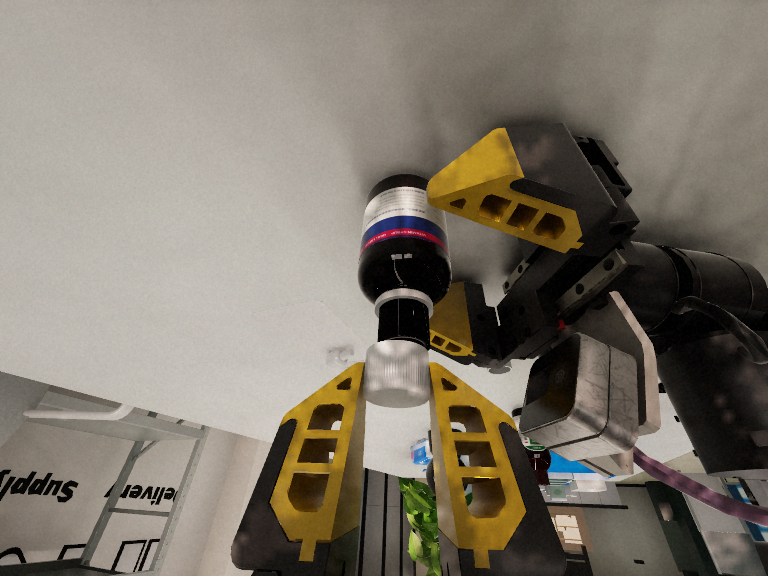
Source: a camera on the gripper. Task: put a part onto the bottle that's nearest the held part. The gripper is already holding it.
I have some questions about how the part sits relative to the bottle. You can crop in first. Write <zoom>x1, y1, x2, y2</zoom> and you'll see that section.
<zoom>360, 310, 470, 420</zoom>
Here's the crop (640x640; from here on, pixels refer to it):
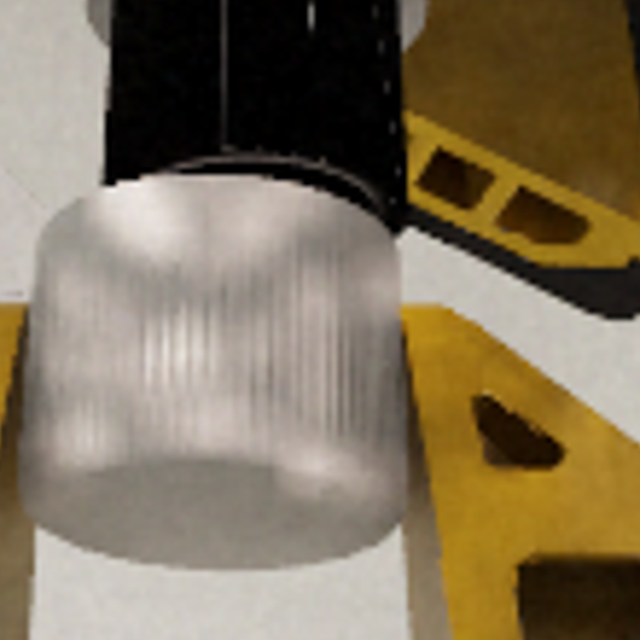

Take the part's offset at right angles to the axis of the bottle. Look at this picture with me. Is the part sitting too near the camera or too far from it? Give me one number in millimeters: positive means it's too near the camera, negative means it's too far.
-2 mm

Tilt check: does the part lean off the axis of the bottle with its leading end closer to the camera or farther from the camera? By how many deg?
1.0° farther

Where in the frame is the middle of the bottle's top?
(253, 215)

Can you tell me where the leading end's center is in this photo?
(216, 256)

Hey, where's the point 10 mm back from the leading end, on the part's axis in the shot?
(214, 385)

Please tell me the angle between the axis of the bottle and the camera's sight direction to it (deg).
65.2

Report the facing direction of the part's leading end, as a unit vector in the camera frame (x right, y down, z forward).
[0.04, -0.80, 0.60]

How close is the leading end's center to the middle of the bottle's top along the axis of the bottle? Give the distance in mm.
2 mm

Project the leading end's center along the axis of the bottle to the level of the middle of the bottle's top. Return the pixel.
(217, 227)
